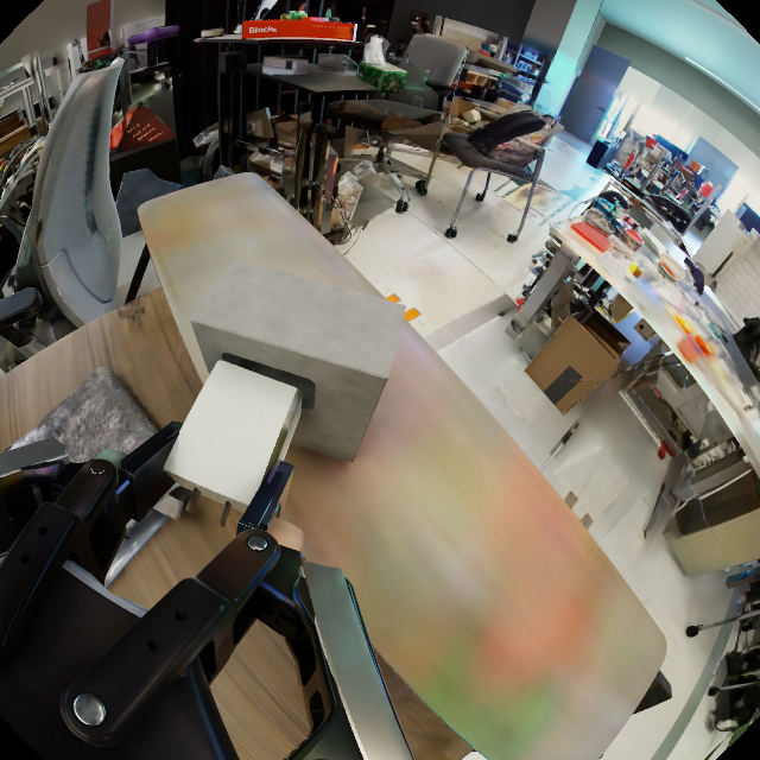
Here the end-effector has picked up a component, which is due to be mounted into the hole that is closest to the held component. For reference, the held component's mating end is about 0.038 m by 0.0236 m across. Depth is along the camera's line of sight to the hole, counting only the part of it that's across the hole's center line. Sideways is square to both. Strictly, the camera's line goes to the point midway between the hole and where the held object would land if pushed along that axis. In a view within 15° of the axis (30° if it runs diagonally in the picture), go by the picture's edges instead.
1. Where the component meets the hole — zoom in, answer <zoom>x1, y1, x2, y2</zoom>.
<zoom>90, 240, 380, 530</zoom>
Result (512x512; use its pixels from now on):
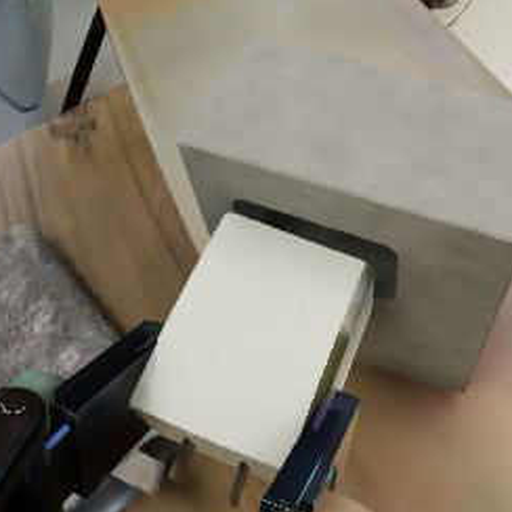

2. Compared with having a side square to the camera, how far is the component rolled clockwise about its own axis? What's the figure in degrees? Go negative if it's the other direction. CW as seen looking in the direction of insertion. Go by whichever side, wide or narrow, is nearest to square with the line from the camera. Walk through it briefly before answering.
Across its leading end, its midline runs from (229, 236) to (375, 287)
Square to the camera, that would run from (228, 225) to (371, 296)
So it's rolled about 16° anticlockwise
Final answer: -16

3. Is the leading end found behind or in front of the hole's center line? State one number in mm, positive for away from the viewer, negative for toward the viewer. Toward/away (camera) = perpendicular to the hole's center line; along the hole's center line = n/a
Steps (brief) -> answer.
Leading end at (299, 261), hole at (314, 252)
Gap along the axis ≈ 1.4 mm
Pushed straight in, it lands at (301, 256)
Its miss has a component of 9.4 px away from the viewer
Scale that way ≈ 1.96 px/mm
Offset = 9.4 / 1.96 = 4.8 mm
Final answer: 4.8

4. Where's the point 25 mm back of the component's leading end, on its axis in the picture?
(256, 355)

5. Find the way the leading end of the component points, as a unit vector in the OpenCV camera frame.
[0.22, -0.79, 0.57]
